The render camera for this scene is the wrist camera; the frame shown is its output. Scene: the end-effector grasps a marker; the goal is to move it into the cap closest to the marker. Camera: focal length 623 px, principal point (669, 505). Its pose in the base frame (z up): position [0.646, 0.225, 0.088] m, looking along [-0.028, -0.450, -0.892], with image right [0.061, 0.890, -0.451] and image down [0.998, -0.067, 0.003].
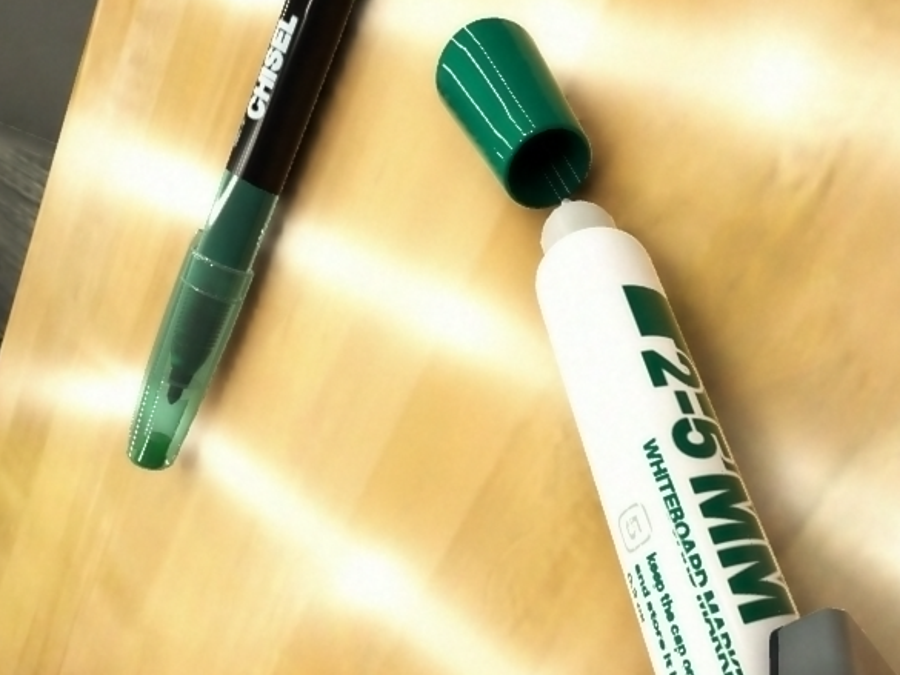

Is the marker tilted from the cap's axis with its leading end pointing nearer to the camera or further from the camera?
further
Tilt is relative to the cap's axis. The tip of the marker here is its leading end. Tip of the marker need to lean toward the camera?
Yes
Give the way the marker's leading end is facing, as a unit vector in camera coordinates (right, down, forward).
[-0.31, -0.87, 0.37]
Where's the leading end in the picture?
(565, 201)
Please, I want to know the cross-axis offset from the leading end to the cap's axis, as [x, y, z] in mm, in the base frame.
[-0.6, 1.0, 2.6]
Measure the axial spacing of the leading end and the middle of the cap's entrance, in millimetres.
4 mm
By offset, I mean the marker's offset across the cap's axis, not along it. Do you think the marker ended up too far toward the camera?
No
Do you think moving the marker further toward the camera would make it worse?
No
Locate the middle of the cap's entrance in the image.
(549, 169)
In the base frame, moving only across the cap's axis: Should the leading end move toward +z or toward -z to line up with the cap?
+z
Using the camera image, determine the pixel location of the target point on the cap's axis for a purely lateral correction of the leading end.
(560, 188)
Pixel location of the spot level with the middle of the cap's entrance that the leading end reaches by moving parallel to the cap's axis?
(554, 182)
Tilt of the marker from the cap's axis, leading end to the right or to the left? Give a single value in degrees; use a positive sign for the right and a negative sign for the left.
+9
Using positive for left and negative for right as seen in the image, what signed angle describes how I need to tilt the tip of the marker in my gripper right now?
9°
